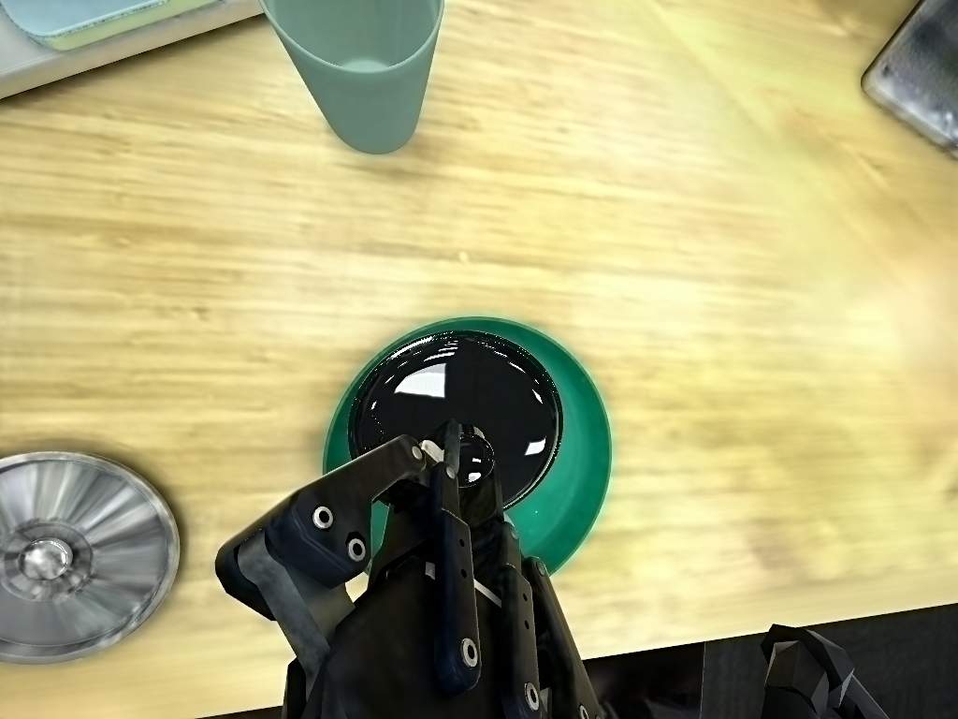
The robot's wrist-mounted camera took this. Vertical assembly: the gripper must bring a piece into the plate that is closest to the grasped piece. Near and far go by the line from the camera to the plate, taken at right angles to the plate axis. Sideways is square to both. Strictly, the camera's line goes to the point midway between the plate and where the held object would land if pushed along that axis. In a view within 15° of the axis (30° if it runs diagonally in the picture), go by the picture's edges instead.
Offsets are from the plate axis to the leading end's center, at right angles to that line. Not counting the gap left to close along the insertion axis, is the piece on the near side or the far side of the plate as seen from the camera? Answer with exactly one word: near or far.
near
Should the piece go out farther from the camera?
Yes
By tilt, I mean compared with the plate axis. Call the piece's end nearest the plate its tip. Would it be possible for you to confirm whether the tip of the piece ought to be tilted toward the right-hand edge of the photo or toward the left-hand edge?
It ought to be tilted toward the left-hand edge.
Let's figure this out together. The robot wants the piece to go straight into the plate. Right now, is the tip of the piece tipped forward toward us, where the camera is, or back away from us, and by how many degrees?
Forward toward us, 11 degrees.
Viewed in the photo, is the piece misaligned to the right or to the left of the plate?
Left
